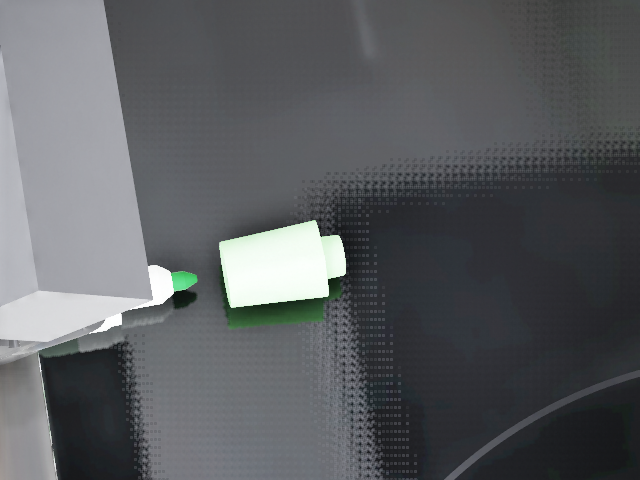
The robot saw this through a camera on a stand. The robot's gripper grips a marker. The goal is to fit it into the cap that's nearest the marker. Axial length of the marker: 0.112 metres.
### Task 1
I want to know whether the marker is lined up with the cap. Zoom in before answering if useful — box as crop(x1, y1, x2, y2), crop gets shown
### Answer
crop(130, 220, 240, 330)
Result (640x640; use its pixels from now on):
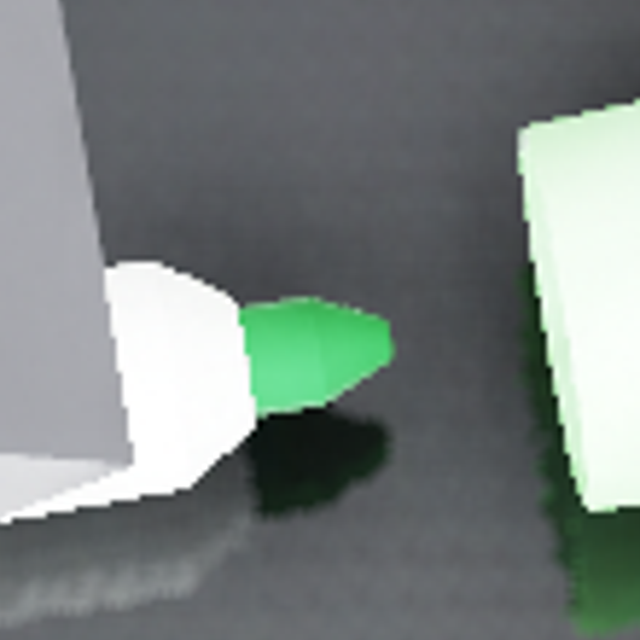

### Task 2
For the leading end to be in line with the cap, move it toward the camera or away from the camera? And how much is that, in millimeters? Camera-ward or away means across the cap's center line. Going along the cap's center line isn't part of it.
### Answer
Hard to tell from this view: somewhere between 9.0 mm toward and 8.0 mm away. I'd look again from closer, or from another side.

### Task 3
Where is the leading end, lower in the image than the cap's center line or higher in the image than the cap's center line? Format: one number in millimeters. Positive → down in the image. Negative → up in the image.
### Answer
-0.4
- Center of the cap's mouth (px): [554, 319]
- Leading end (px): [390, 338]
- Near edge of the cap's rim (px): [564, 317]
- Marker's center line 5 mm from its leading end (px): [268, 358]
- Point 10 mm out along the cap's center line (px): [309, 361]
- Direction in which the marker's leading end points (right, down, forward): [0.98, -0.16, 0.11]
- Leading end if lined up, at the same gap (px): [394, 346]
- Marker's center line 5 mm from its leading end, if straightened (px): [268, 359]
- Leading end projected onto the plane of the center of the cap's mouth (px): [550, 311]
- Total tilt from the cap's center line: 1°
